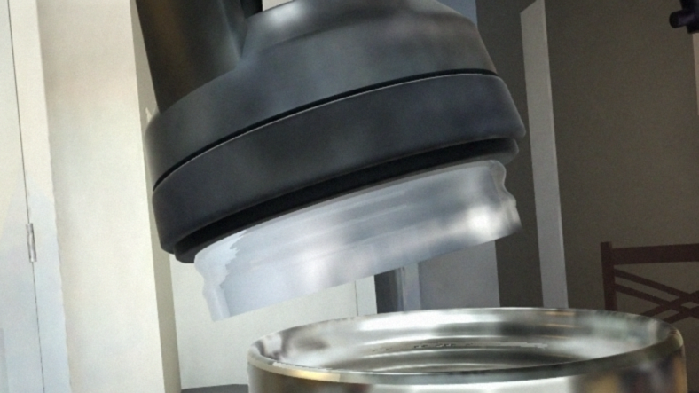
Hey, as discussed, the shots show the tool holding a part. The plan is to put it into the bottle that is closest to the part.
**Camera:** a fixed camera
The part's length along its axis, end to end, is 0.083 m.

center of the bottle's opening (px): (444, 332)
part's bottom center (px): (362, 278)
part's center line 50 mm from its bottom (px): (294, 62)
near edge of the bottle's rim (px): (463, 370)
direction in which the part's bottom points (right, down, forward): [0.29, 0.96, -0.07]
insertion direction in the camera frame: [0.08, 1.00, 0.02]
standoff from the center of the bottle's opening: 9.6 mm
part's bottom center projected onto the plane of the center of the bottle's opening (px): (365, 323)
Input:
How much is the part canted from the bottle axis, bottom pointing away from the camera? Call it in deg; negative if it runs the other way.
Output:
-2.8
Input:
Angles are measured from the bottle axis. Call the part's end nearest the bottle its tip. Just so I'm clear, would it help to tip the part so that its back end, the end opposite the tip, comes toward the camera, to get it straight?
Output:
Yes
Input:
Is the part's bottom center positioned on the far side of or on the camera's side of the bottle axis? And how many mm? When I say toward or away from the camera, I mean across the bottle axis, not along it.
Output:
far side, 19.2 mm
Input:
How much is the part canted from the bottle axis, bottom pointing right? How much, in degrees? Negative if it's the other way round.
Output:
12.6
